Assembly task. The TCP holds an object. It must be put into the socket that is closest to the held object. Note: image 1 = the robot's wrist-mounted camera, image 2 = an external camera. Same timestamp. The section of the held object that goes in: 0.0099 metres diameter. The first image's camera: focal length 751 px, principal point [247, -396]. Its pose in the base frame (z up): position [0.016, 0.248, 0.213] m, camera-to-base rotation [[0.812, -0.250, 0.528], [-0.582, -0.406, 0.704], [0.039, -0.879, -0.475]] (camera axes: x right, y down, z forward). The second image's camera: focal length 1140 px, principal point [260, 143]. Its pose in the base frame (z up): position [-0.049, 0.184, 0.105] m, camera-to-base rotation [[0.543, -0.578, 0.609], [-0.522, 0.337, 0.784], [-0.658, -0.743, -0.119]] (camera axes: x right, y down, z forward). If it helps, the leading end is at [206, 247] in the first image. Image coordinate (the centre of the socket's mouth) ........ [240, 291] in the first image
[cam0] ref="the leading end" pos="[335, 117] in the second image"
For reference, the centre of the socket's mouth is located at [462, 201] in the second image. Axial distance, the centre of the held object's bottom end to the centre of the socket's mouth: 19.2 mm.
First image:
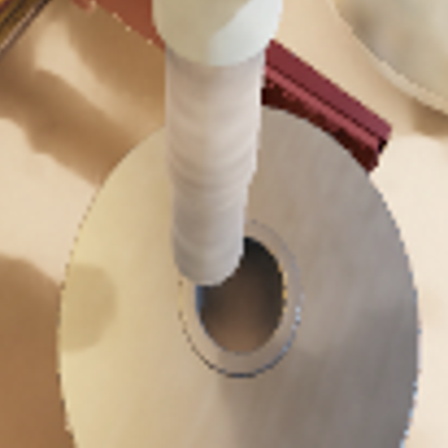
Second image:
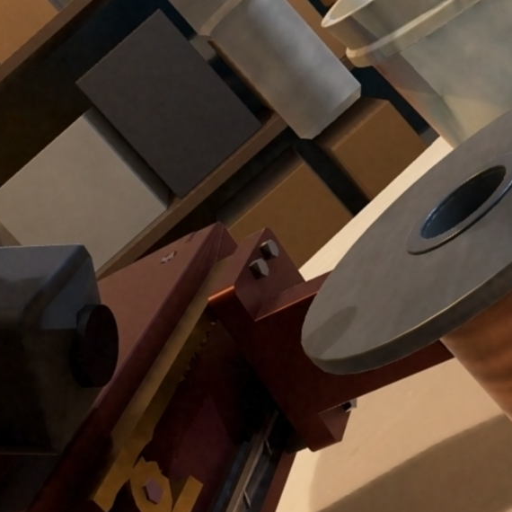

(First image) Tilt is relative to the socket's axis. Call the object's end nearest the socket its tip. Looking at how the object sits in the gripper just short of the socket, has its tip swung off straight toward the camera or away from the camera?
Its tip has swung 7° toward the camera.

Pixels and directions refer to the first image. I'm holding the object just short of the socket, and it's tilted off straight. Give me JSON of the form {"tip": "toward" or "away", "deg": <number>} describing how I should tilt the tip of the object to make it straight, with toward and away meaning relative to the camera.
{"tip": "away", "deg": 7}

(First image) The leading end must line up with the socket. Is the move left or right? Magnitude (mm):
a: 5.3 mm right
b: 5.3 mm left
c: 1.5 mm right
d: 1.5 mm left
a

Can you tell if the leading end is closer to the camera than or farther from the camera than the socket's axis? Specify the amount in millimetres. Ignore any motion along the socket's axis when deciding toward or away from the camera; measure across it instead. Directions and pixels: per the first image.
closer, 2.2 mm
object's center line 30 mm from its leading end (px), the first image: [213, 95]
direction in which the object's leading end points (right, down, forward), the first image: [-0.05, 0.93, 0.36]
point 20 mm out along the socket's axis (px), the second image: [360, 84]
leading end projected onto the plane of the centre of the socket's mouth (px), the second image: [435, 231]
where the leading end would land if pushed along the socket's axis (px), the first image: [205, 307]

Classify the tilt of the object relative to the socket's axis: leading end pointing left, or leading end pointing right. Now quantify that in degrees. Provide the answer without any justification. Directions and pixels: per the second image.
0°

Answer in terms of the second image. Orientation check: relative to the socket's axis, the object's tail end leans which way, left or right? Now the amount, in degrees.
0°
